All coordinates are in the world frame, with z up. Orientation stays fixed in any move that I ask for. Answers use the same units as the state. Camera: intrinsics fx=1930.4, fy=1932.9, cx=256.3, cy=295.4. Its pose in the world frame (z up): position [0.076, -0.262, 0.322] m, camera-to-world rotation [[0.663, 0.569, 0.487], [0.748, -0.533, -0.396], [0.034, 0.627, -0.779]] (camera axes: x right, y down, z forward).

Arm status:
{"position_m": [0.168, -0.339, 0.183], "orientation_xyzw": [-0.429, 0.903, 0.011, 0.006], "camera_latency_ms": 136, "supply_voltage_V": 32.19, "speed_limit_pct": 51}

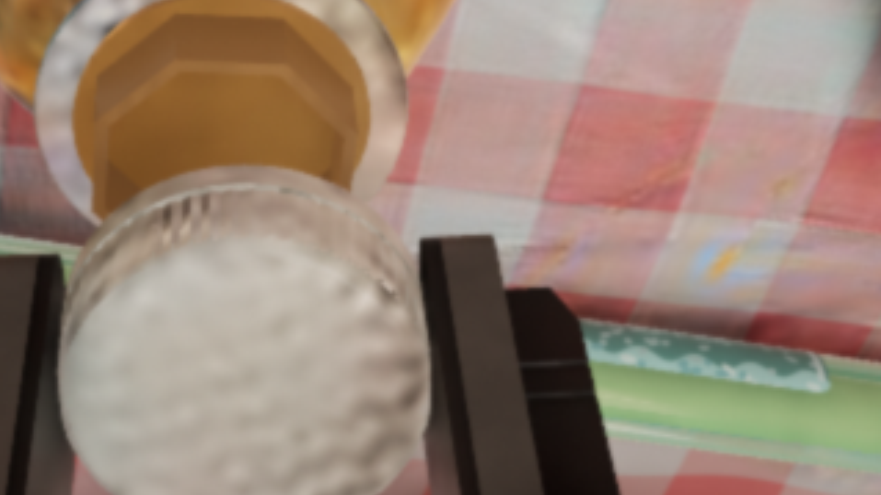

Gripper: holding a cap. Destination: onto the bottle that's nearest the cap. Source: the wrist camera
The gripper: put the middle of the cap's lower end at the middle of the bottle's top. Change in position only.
[-0.001, -0.001, -0.024]
